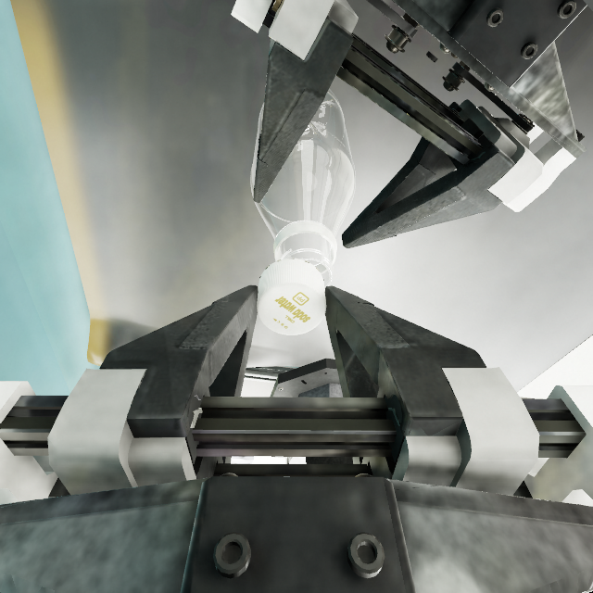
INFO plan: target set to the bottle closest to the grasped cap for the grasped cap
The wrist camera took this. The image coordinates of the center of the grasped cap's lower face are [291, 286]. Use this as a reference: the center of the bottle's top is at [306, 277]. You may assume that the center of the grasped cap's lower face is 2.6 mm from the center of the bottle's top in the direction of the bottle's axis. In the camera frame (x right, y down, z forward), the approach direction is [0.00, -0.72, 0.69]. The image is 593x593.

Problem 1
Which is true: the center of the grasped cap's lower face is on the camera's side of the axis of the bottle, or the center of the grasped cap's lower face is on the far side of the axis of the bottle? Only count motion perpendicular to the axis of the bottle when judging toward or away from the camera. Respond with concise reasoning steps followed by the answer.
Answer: Leading end at [291, 286], bottle at [306, 277]
Gap along the axis ≈ 2.6 mm
Pushed straight on, it lands at [291, 282]
Its miss has a component of 4.1 px away from the camera
Scale that way ≈ 1.55 px/mm
Offset = 4.1 / 1.55 = 2.6 mm
So: Far side

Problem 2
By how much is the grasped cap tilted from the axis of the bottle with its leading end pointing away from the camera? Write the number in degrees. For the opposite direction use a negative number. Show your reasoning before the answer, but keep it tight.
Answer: Leading end at [291, 286]
10 mm back along its center line: [291, 299]
If it were straight, that would be at [291, 301]
The difference has a component of 2.6 px towards the camera
At about 1.54 px/mm, that's 2.6 / 1.54 = 1.7 mm
Its back end leans asin(1.7 / 10) = 10° that way, so its leading end points away from the camera
So: 10

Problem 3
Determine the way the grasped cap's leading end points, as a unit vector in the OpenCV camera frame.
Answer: [-0.01, -0.60, 0.80]

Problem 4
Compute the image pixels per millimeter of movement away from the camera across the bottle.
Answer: 1.6

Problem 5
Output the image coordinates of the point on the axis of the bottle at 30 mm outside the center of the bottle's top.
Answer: [307, 328]
